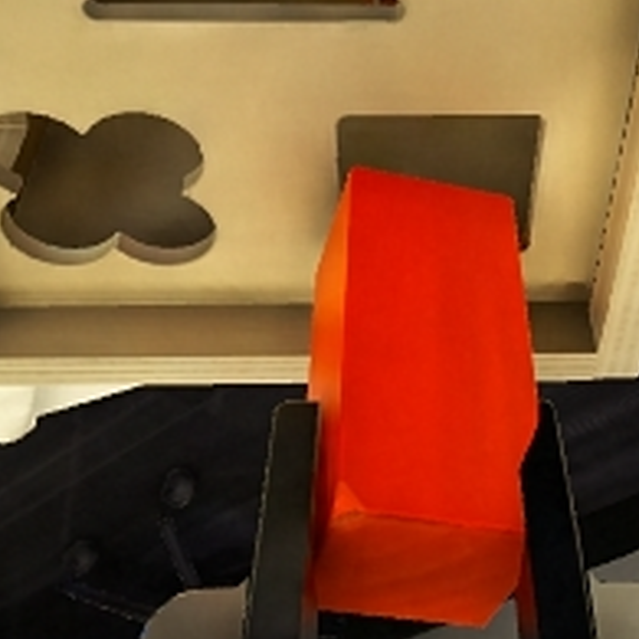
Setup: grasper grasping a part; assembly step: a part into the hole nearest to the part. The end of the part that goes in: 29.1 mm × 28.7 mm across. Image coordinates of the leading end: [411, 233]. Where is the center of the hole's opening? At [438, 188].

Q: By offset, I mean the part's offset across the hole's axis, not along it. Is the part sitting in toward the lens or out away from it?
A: out
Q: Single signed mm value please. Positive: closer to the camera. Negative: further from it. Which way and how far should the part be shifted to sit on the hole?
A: 7
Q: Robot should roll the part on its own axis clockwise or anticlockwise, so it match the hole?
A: anticlockwise
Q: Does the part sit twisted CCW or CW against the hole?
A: It sits twisted 15° CW.
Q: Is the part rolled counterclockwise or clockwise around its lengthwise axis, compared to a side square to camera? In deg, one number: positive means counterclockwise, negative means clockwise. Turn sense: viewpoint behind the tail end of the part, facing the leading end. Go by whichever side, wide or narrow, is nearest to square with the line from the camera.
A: -17
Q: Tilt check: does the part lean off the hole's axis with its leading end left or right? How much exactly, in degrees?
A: 0°
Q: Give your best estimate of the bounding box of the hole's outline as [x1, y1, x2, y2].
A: [336, 115, 546, 253]
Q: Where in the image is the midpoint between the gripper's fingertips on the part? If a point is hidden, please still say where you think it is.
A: [416, 443]
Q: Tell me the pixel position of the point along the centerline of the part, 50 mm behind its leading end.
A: [417, 503]
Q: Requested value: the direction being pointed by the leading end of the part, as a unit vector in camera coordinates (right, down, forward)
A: [-0.02, -0.65, 0.76]
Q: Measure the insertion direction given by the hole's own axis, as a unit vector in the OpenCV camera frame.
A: [-0.01, -0.66, 0.75]
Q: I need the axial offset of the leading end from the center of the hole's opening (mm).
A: 4 mm
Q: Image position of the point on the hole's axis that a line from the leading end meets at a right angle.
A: [439, 207]
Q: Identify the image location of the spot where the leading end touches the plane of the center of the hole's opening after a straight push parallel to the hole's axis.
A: [410, 215]
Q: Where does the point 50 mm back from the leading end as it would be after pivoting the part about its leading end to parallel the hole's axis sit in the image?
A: [415, 504]
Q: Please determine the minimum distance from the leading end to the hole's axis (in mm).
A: 8 mm
